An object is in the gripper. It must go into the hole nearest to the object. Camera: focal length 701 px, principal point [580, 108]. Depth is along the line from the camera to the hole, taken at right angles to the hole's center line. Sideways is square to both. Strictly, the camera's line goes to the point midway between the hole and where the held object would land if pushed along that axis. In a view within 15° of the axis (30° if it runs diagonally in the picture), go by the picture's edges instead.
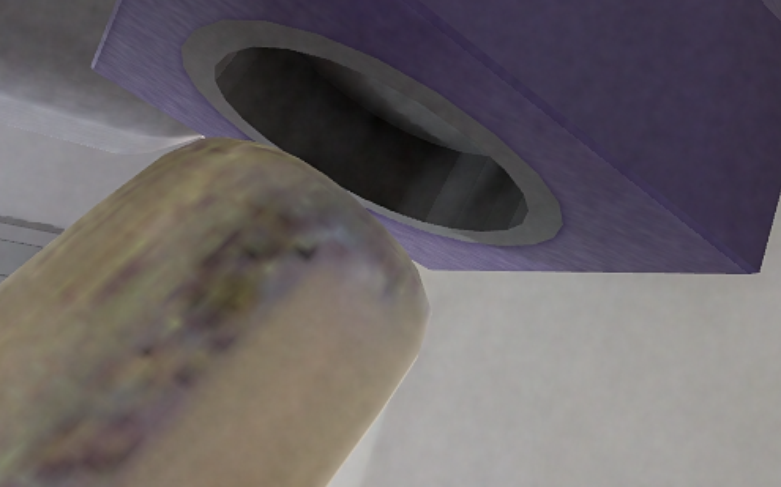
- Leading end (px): [327, 218]
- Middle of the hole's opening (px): [370, 152]
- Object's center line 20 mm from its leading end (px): [215, 339]
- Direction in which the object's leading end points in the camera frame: [0.49, -0.66, 0.57]
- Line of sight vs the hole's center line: 73°
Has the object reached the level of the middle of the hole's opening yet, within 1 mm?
No
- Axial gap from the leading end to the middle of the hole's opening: 10.4 mm
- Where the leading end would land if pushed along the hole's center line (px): [365, 156]
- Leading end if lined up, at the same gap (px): [331, 216]
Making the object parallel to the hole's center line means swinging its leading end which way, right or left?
Left
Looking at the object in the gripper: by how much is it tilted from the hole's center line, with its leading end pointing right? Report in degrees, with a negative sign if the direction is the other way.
12
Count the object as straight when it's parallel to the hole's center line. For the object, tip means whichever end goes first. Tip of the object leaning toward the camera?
No
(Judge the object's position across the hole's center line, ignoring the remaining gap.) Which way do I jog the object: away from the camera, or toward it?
toward
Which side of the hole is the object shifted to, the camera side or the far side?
The far side, 2.6 mm.
